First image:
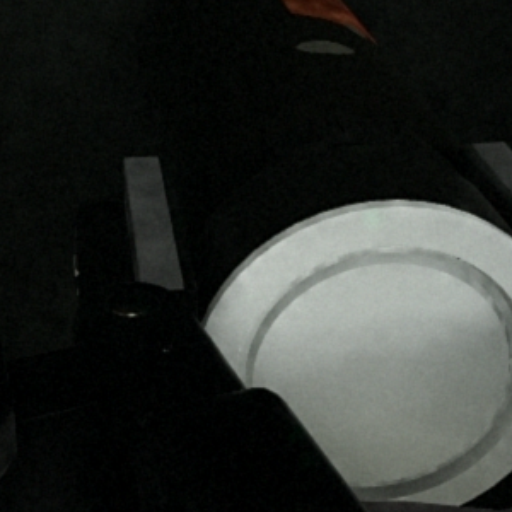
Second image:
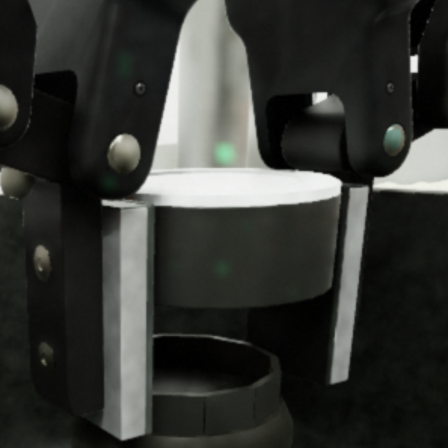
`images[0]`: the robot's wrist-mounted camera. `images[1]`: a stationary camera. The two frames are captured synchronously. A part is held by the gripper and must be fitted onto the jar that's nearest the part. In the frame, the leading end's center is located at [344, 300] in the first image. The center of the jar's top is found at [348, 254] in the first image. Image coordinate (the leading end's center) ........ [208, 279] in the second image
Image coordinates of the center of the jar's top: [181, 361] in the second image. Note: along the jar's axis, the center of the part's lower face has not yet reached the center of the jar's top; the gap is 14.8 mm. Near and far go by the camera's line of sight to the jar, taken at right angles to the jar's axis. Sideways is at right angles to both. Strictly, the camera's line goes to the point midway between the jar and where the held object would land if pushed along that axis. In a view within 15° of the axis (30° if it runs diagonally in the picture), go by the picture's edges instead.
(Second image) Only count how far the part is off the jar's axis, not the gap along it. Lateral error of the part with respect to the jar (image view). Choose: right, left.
Right
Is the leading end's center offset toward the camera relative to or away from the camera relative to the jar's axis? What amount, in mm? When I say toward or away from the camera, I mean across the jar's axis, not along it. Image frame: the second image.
Away, 1.1 mm
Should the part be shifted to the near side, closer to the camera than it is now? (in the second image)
Yes
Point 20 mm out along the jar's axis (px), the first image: [387, 334]
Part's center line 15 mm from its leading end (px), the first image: [376, 369]
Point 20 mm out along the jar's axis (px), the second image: [184, 250]
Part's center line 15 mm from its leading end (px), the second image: [211, 190]
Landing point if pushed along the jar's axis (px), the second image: [204, 359]
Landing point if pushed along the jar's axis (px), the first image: [319, 243]
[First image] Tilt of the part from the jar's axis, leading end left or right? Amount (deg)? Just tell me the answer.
0°
